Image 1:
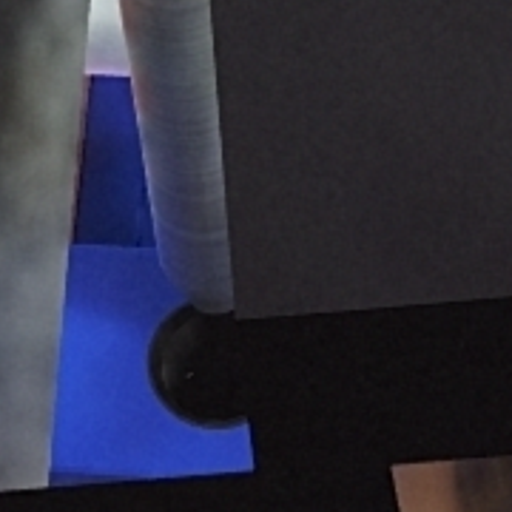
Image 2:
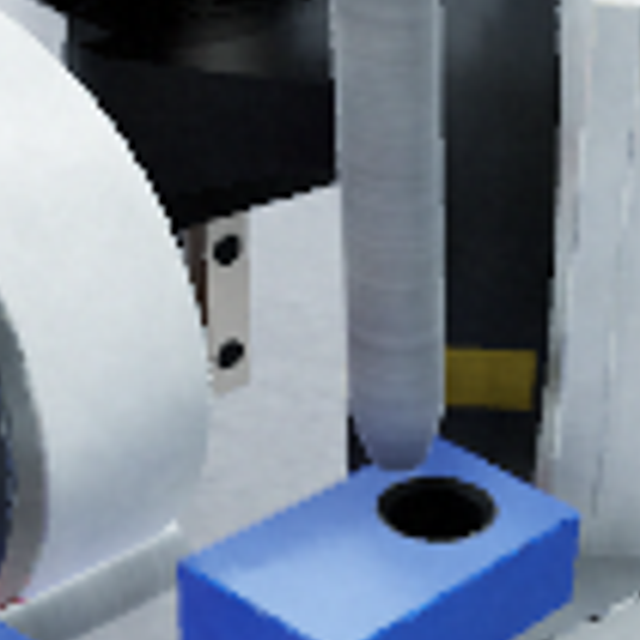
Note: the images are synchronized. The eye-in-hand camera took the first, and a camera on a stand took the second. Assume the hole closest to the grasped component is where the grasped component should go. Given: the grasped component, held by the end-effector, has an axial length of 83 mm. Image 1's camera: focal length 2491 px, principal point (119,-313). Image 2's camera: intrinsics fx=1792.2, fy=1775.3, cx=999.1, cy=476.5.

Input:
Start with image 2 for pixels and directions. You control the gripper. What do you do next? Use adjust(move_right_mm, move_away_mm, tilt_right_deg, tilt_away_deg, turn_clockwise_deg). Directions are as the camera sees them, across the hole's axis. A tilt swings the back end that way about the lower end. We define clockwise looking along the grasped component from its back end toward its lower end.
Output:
adjust(3.1, -2.5, 3, -2, 0)
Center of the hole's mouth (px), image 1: (217,361)
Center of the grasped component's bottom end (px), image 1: (216,287)
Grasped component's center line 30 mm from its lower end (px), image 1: (184,30)
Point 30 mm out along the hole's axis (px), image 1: (191,142)
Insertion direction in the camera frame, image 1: [0.08, 0.63, 0.78]
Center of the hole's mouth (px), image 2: (437,509)
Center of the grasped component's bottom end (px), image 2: (398,461)
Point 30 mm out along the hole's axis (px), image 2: (456,162)
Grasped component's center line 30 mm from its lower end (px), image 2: (388,102)
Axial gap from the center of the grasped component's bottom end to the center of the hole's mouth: 3 mm
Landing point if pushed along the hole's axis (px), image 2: (397,489)
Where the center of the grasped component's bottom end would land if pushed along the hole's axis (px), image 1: (218,304)
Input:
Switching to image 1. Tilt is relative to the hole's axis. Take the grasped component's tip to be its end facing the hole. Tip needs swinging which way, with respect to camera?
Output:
Away from the camera.
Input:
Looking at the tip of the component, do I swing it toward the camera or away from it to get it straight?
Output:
Away
